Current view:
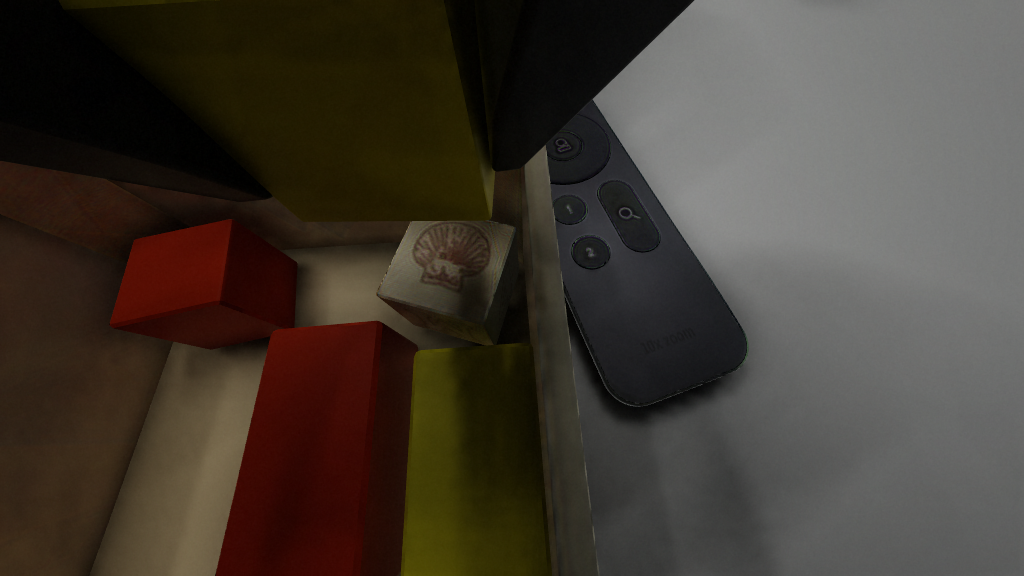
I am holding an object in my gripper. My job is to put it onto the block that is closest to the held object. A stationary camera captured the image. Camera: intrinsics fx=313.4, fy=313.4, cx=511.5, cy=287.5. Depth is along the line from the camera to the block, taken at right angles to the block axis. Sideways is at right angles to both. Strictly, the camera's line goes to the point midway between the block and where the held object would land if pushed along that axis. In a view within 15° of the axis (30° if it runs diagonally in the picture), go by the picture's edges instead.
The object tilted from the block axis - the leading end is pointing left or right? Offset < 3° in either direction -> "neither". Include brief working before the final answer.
Leading end at (410, 149)
10 mm back along its center line: (384, 91)
If it were straight, that would be at (385, 91)
The difference has a component of 0.6 px left
At about 7.38 px/mm, that's 0.6 / 7.38 = 0.1 mm
Its back end leans asin(0.1 / 10) = 1° that way, so its leading end points right
Answer: neither

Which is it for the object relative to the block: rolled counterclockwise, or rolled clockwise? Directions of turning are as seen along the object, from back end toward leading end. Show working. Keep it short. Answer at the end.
Across its leading end, its midline runs from (327, 151) to (497, 147)
Matched to the block, that would run from (334, 136) to (493, 164)
So it's rolled about 14° counterclockwise
Answer: counterclockwise

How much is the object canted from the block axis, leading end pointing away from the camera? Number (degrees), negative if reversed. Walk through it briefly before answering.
Leading end at (410, 149)
10 mm back along its center line: (384, 91)
If it were straight, that would be at (385, 91)
The difference has a component of 0.6 px farther from the camera
At about 4.81 px/mm, that's 0.6 / 4.81 = 0.1 mm
Its back end leans asin(0.1 / 10) = 1° that way, so its leading end points closer to the camera
Answer: -1

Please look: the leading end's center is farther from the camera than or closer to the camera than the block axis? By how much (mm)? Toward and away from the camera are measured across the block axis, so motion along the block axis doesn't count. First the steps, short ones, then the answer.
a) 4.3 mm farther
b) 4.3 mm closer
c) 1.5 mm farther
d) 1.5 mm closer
Leading end at (410, 149), block at (447, 259)
Gap along the axis ≈ 33.7 mm
Pushed straight on, it lands at (454, 250)
Its miss has a component of 5.0 px farther from the camera
Scale that way ≈ 3.27 px/mm
Offset = 5.0 / 3.27 = 1.5 mm
Answer: c

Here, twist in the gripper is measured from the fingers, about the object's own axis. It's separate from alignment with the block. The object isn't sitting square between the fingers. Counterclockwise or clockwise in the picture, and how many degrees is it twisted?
Clockwise, 11°

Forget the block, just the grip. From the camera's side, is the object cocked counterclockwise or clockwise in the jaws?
clockwise
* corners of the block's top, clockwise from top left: (417, 203), (517, 225), (484, 325), (373, 295)
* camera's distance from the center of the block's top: 8.4 cm
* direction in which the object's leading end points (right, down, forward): [0.06, 0.39, 0.92]
